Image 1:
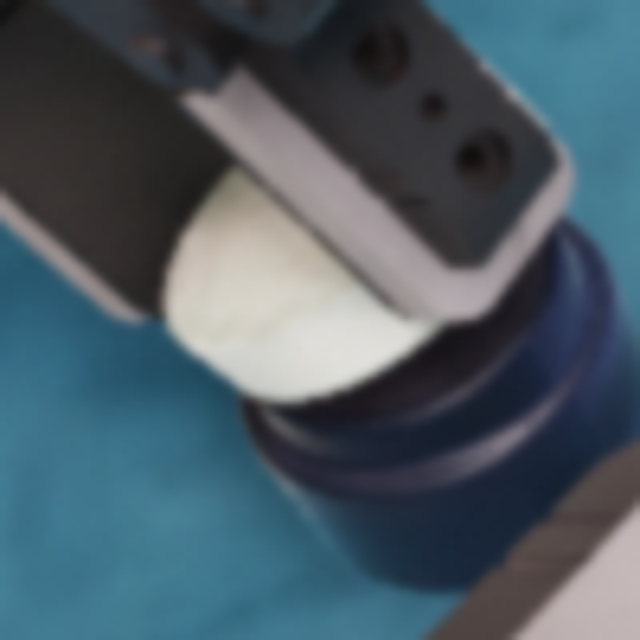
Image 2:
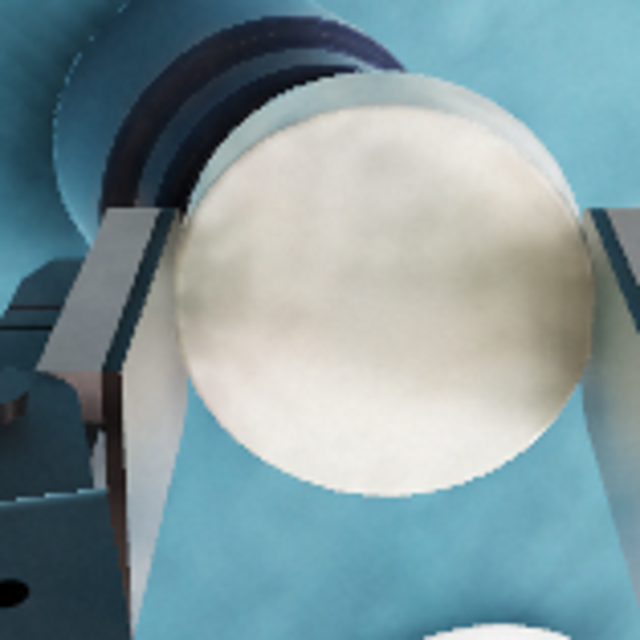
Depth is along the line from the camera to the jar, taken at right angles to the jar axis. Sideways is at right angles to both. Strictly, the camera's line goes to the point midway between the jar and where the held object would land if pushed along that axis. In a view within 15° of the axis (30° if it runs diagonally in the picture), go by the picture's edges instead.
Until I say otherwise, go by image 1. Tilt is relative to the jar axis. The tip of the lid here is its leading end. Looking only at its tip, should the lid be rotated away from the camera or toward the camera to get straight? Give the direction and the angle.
Away from the camera, 20°
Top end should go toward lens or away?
toward
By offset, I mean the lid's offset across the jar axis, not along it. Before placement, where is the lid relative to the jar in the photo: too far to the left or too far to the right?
It's too far to the right.
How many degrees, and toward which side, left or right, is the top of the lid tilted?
15 degrees, left
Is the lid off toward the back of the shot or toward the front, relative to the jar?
Toward the front
